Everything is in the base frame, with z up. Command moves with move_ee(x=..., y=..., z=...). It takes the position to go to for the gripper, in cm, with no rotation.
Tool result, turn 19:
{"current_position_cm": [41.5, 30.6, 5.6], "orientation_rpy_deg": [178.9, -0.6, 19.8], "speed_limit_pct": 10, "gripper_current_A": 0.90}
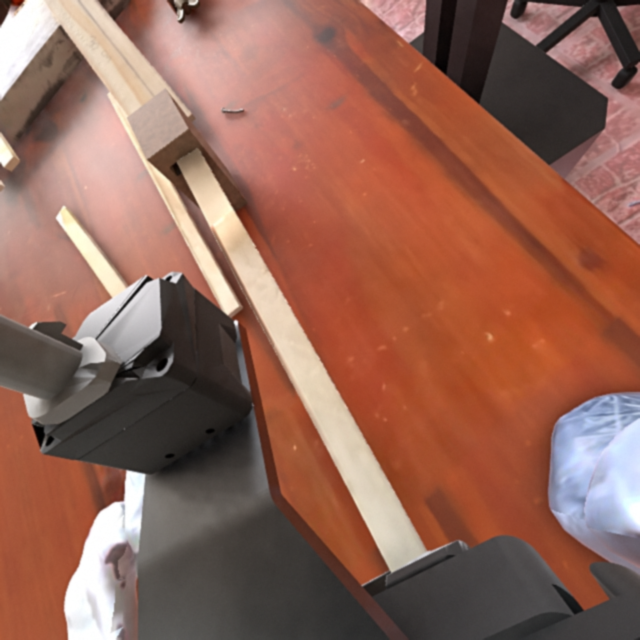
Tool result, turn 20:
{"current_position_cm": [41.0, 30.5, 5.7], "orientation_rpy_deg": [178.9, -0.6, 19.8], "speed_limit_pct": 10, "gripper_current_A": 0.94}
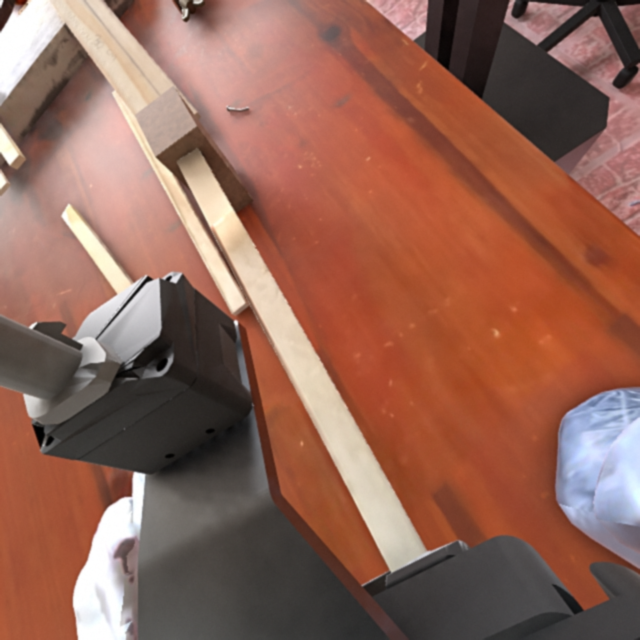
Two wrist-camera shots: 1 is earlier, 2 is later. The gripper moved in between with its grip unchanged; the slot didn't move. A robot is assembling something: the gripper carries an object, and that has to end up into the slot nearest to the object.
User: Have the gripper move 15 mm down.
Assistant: move_ee(x=41.0, y=30.5, z=4.2)
